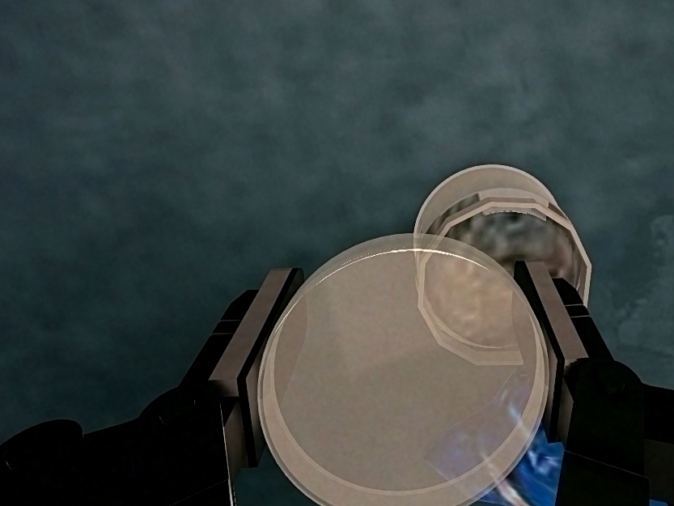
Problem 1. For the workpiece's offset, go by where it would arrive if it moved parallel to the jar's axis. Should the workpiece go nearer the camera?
No
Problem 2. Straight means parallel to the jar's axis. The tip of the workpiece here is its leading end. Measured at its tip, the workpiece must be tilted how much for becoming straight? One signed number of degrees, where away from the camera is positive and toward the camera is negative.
-6°
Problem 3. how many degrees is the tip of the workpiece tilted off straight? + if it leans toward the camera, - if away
-6°
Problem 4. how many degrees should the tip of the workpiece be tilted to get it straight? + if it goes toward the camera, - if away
+6°
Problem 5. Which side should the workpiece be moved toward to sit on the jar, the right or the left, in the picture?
right
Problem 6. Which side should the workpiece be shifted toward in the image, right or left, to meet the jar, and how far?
Right, 26.7 mm
